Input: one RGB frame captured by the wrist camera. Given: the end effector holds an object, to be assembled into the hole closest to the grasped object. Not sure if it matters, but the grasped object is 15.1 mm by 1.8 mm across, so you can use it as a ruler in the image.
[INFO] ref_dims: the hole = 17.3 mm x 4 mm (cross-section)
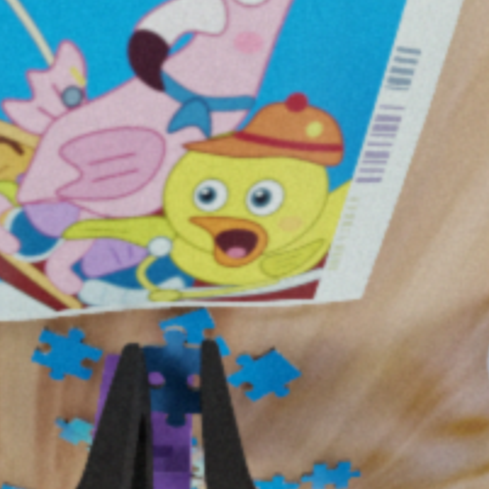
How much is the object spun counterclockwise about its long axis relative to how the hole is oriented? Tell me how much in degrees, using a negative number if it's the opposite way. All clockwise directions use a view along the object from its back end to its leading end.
-3
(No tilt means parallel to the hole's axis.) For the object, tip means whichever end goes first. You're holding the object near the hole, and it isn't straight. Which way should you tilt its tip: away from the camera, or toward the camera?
away
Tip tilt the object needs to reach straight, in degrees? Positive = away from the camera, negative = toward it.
+9°
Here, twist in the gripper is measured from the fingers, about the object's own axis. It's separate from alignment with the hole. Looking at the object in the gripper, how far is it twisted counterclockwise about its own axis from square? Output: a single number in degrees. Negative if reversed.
-1
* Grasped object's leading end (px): (176, 425)
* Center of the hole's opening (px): (140, 450)
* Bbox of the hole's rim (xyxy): [108, 443, 172, 457]
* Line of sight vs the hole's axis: 36°
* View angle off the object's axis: 46°
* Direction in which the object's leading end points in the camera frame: [-0.07, 0.80, 0.60]
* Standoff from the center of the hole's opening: 12 mm
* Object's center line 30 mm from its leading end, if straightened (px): (175, 340)
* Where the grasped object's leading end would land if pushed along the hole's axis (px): (176, 452)
